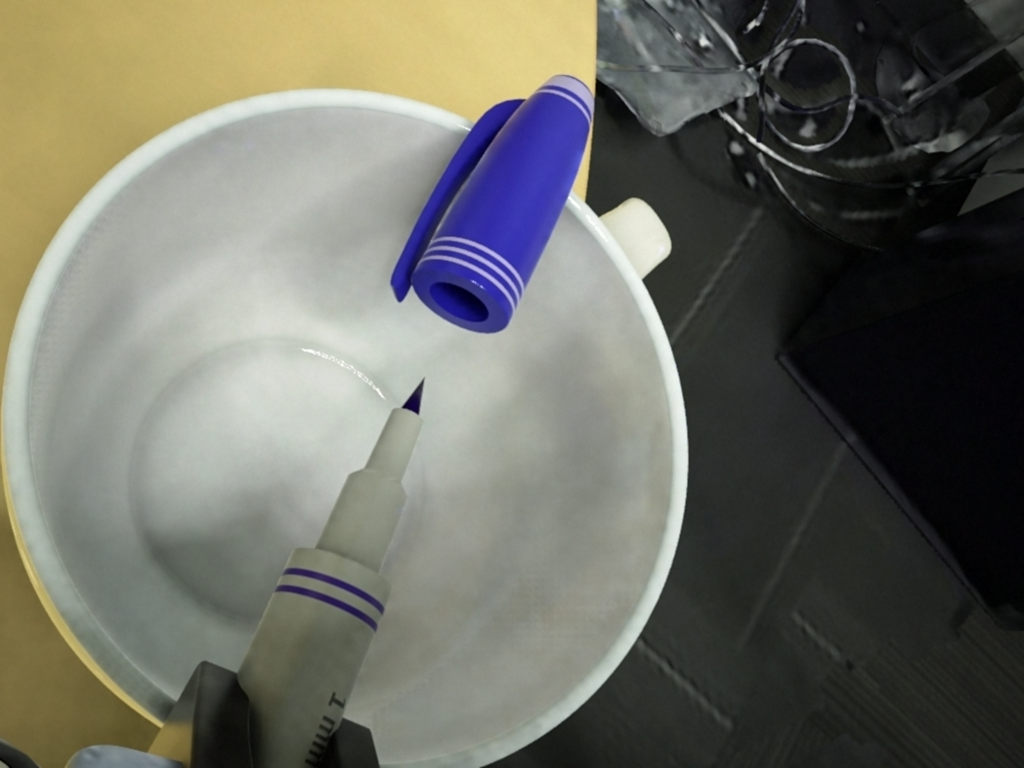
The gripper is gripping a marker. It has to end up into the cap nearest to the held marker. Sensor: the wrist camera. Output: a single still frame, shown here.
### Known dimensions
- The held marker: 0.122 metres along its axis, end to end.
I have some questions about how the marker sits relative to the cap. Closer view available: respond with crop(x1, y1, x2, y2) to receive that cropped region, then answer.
crop(240, 210, 570, 540)
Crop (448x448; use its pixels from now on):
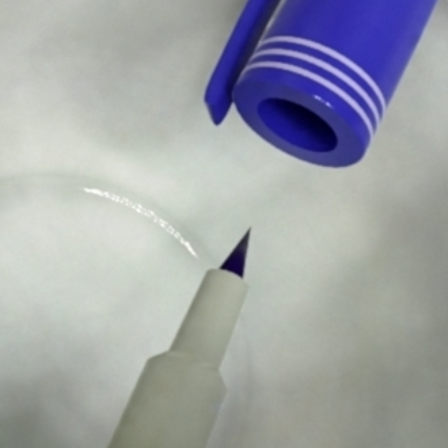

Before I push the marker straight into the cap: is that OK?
Not yet. Tilt the marker's tail end 4° left and 5° away from the camera, pivoting on its leading end. Then slide it straight in.
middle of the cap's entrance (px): (297, 125)
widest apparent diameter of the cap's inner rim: 89 px
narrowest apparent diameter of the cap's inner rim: 39 px
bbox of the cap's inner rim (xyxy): [257, 97, 337, 152]
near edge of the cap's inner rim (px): (306, 107)
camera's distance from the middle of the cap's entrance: 16.6 cm
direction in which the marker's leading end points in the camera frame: [0.31, -0.83, 0.47]
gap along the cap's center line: 14.1 mm
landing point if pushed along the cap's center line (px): (300, 133)
